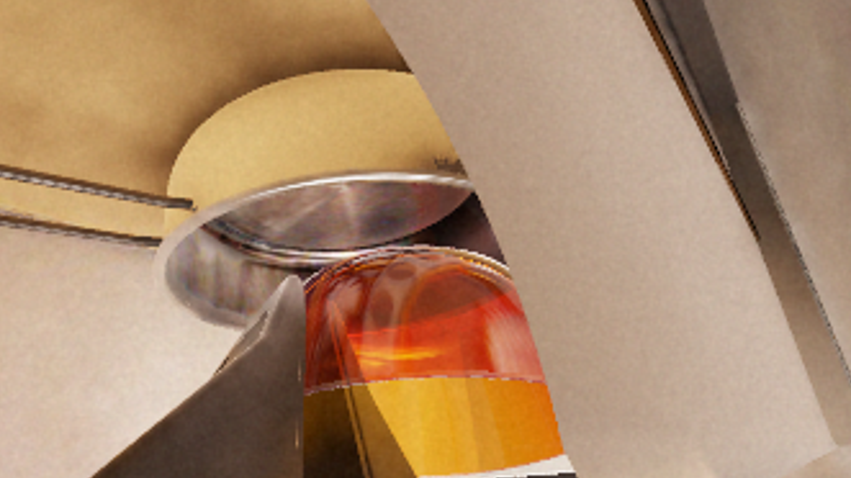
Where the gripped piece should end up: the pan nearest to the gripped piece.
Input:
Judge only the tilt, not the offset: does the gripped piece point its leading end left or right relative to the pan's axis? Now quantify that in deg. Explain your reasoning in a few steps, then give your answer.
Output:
Leading end at (404, 304)
30 mm back along its center line: (413, 427)
If it were straight, that would be at (420, 431)
The difference has a component of 6.9 px left
At about 4.61 px/mm, that's 6.9 / 4.61 = 1.5 mm
Its back end leans asin(1.5 / 30) = 3° that way, so its leading end points right
=> 3 degrees right

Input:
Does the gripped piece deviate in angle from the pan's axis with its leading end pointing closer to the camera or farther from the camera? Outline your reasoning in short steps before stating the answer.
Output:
If it were straight, the gripped piece would be seen about 71° from end-on
It's seen about 60° from end-on
Its back end leans 71 - 60 = 11° closer to the camera, so its leading end points farther from the camera
=> farther

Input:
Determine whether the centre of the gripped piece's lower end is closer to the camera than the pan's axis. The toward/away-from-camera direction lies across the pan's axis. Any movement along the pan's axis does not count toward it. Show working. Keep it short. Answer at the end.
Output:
Leading end at (404, 304), pan at (353, 285)
Gap along the axis ≈ 10.3 mm
Pushed straight in, it lands at (399, 265)
Its miss has a component of 13.9 px closer to the camera
Scale that way ≈ 1.51 px/mm
Offset = 13.9 / 1.51 = 9.2 mm
=> yes

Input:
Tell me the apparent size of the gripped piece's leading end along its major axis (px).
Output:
217

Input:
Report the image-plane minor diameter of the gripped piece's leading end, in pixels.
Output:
108

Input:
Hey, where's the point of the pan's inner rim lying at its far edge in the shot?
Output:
(364, 334)

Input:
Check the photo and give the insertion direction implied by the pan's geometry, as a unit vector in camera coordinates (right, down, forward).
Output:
[-0.09, -0.94, 0.32]

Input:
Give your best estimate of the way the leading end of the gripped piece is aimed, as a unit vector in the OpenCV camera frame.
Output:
[-0.02, -0.88, 0.48]

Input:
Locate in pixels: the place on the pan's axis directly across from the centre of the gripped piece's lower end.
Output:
(357, 321)
